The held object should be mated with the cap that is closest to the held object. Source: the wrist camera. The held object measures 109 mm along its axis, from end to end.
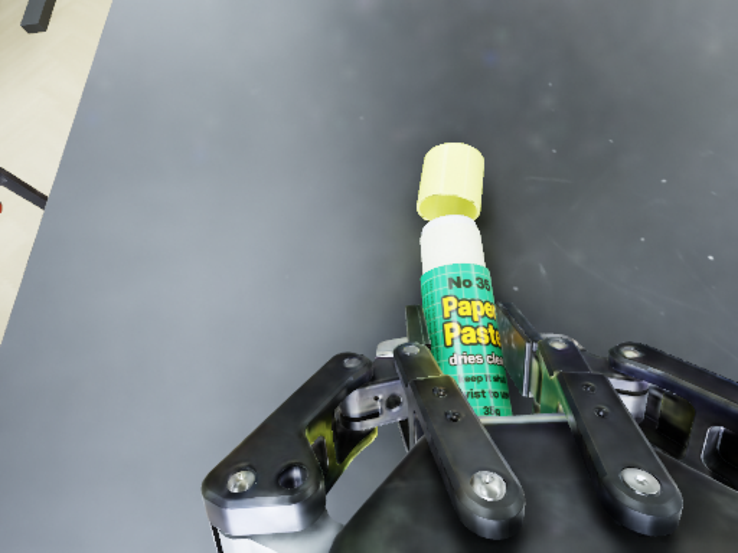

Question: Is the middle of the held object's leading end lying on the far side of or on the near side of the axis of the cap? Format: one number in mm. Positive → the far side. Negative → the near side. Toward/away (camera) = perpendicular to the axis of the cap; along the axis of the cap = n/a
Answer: -4.5
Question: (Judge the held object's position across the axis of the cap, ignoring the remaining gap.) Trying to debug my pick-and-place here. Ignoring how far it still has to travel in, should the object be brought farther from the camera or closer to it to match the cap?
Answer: Farther
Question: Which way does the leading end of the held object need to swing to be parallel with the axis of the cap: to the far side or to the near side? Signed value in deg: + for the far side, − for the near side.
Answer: -2
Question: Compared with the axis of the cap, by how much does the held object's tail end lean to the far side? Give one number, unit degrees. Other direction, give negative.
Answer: -2
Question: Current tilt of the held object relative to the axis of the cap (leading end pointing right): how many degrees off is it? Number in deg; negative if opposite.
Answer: -12
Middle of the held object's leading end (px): (448, 228)
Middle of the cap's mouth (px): (447, 210)
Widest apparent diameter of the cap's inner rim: 58 px
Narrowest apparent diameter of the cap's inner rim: 29 px
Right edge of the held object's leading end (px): (475, 226)
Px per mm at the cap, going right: 2.1
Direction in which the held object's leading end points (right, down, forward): [-0.02, -0.92, 0.39]
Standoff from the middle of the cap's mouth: 12.0 mm
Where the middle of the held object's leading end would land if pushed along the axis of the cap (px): (451, 206)
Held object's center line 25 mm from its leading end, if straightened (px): (442, 278)
